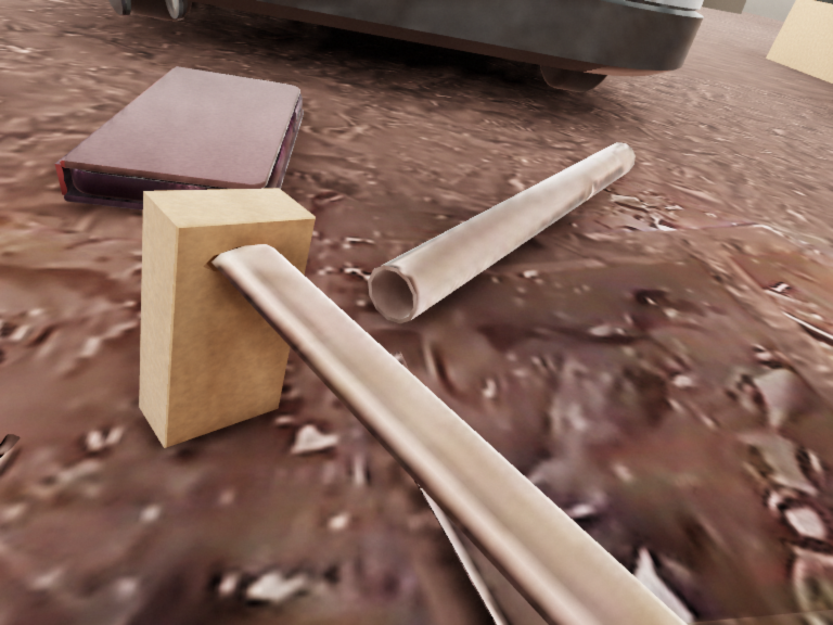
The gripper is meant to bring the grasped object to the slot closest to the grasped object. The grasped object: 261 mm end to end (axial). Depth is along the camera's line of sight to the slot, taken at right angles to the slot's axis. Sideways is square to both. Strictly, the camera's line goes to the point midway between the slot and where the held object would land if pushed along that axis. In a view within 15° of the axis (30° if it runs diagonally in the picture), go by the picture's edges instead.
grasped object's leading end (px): (243, 254)
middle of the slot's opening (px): (238, 257)
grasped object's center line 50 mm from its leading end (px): (394, 403)
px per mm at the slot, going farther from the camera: 3.8
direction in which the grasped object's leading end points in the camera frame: [-0.65, -0.53, 0.54]
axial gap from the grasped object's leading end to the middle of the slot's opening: 1 mm
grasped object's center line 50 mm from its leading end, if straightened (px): (396, 404)
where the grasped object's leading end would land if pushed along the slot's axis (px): (241, 253)
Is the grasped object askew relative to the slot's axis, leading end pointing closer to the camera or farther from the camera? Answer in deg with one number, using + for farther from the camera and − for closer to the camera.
1
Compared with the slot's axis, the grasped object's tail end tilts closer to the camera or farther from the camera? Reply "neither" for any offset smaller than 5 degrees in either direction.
neither
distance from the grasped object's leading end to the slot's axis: 1 mm
